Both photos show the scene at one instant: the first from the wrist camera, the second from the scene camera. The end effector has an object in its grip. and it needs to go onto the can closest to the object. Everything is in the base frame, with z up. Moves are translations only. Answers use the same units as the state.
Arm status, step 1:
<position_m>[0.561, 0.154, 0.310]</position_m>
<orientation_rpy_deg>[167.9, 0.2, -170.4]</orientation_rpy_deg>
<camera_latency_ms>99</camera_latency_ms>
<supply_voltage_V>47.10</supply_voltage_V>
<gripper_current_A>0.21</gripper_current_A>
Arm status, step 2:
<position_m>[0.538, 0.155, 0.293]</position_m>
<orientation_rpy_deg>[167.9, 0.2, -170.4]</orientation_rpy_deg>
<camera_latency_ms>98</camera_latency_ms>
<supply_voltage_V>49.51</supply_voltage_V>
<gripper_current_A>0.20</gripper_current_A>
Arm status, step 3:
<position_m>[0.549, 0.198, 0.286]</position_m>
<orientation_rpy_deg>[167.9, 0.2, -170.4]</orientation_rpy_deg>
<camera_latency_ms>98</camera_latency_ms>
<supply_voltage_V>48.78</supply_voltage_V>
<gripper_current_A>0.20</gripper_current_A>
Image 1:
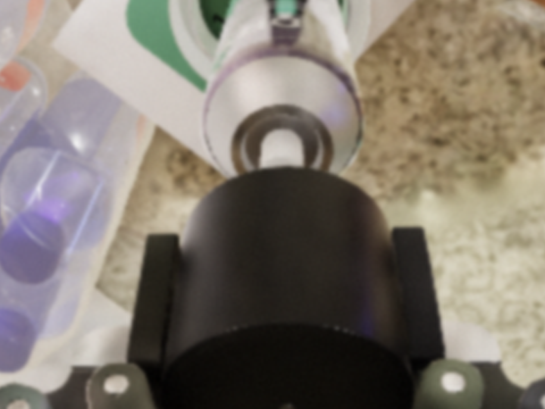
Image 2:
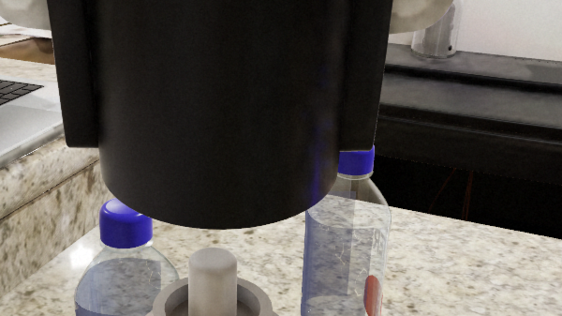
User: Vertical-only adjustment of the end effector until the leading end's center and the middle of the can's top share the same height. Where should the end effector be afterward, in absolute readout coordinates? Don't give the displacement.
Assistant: [0.549, 0.198, 0.258]
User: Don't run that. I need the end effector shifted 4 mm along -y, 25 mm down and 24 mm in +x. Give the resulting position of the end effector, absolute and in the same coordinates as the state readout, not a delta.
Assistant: [0.573, 0.194, 0.261]
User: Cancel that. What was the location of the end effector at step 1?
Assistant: [0.561, 0.154, 0.310]
